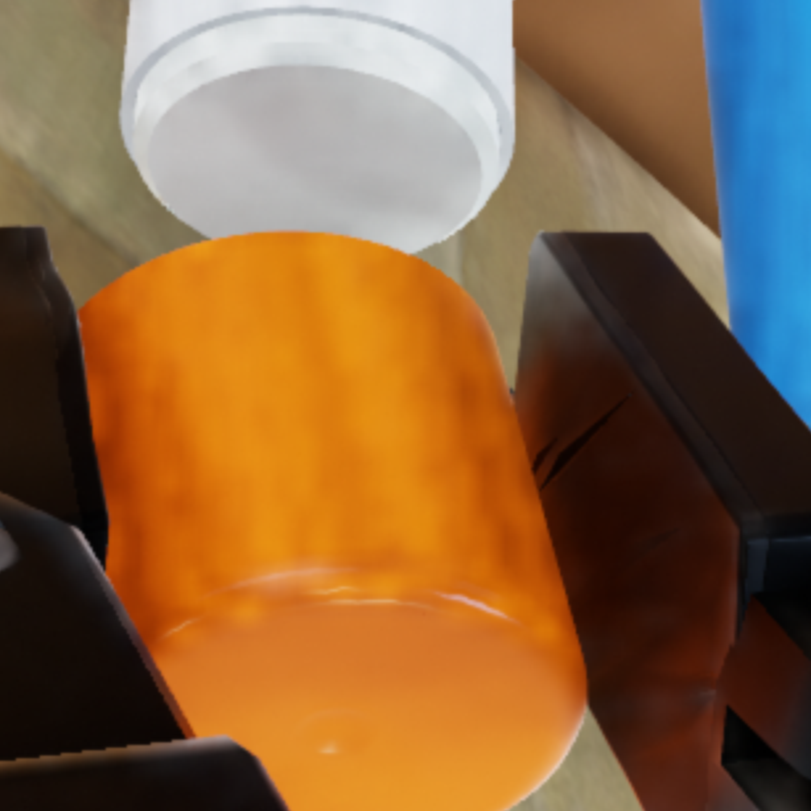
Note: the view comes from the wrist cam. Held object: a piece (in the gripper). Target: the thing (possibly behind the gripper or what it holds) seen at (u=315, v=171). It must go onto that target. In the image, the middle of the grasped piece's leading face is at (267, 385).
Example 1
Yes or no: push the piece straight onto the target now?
No. Tilt the piece's tail end 9.7° to the left and 7.9° away from the viewer, pivoting on its leading end. Move the piece 2 mm to the right and 2 mm toward the viewer. Then slide it straight on.
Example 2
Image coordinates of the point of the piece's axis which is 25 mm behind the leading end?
(324, 732)
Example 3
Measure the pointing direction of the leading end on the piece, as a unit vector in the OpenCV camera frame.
[0.00, -0.67, 0.74]
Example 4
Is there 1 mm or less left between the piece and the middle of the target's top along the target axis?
no
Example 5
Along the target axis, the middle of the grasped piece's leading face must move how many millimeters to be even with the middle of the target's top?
15 mm
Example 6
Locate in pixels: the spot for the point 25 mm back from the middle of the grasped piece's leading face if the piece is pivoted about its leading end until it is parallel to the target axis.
(243, 763)
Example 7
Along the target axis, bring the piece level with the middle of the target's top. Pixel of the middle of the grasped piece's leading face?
(279, 189)
